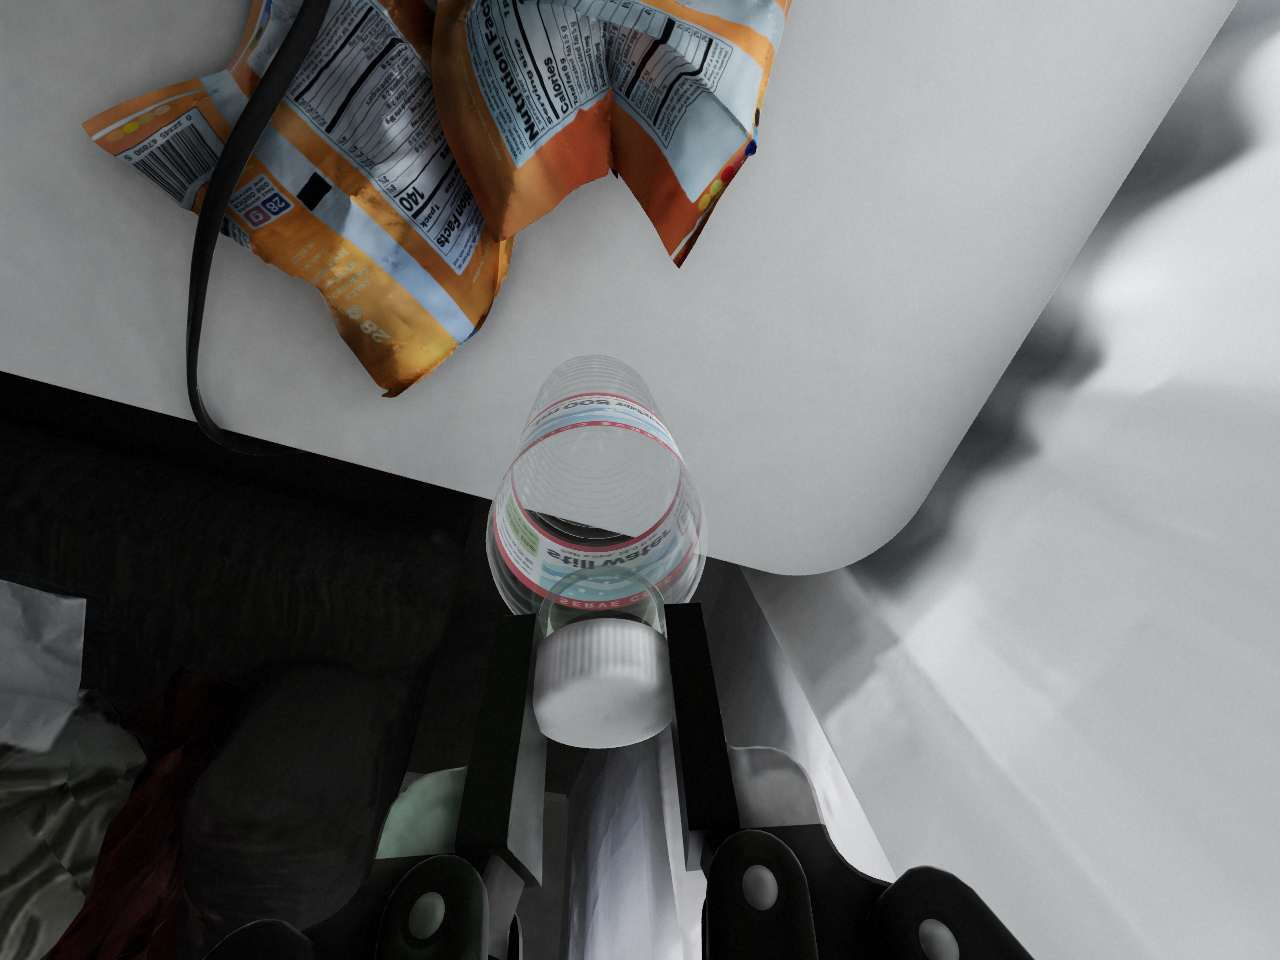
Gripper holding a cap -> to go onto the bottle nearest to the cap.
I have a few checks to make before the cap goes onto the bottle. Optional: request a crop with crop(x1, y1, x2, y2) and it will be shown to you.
crop(470, 450, 760, 740)
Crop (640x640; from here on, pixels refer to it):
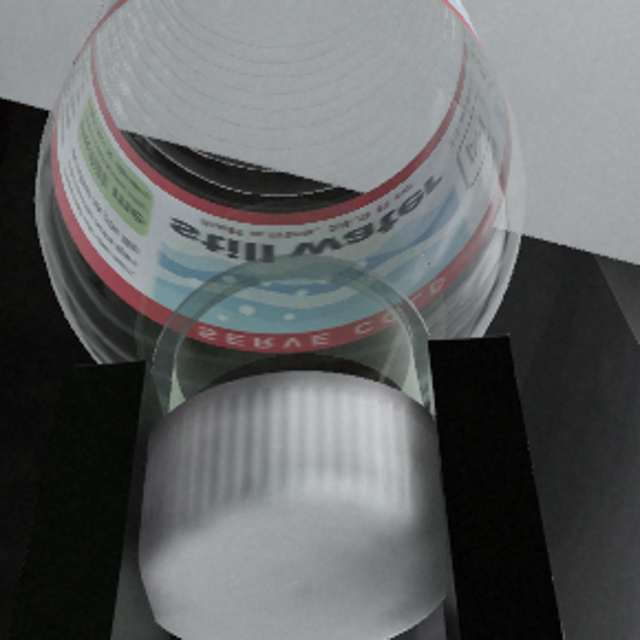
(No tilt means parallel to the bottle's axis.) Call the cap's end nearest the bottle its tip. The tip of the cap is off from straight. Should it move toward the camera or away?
away
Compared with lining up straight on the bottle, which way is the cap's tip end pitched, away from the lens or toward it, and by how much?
Toward the lens, 14.6°
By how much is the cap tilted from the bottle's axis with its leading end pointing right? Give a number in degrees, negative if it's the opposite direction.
1.6
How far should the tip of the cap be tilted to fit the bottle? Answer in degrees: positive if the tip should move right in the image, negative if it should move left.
-1.6°
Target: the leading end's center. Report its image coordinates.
(296, 465)
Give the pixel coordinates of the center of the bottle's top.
(294, 381)
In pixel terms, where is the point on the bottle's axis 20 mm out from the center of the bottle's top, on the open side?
(302, 542)
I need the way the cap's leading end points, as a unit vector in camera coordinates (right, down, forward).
[-0.07, -0.62, 0.78]
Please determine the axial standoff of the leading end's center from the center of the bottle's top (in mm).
11.5 mm
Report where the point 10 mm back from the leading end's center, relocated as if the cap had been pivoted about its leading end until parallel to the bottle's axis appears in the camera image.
(299, 555)
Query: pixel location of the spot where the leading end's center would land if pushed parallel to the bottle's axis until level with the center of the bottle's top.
(292, 380)
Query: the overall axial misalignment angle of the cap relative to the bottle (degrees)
14.7°
